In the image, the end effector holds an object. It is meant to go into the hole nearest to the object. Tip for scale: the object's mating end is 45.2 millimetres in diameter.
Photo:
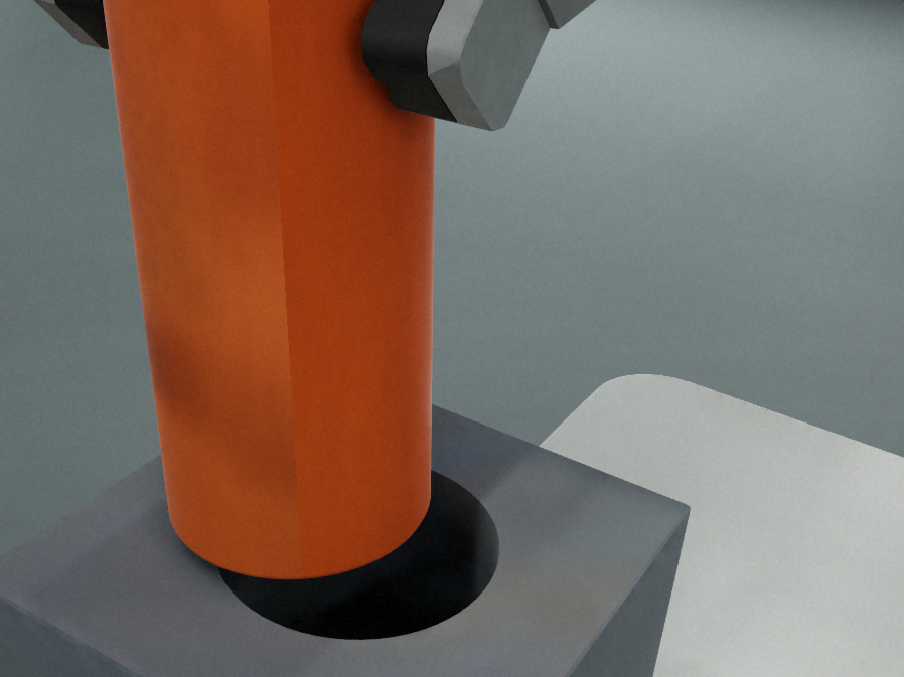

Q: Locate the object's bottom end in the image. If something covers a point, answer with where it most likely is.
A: [301, 497]
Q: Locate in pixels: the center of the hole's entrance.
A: [358, 539]
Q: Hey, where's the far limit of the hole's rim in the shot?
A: [358, 456]
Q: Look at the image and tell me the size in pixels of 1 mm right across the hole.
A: 5.8
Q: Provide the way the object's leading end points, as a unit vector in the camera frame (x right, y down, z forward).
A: [-0.03, 0.87, 0.49]
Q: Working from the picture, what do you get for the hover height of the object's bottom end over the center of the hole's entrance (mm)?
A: 4.2 mm
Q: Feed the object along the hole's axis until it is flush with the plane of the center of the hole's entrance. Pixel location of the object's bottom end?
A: [301, 516]
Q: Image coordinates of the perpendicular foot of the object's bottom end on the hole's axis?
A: [359, 520]
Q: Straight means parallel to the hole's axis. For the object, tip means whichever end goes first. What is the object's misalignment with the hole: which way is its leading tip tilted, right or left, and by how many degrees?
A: Right, 3.5 degrees
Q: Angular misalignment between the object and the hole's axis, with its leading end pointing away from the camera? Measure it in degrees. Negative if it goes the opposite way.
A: -1.6
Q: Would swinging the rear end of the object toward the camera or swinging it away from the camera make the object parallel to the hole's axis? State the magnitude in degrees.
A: Toward, 1.6°
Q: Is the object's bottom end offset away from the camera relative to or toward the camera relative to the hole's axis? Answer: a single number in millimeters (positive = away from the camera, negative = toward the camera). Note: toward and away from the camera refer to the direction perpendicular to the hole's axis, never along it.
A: 6.0
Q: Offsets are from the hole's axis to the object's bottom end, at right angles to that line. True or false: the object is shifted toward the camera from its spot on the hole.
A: False
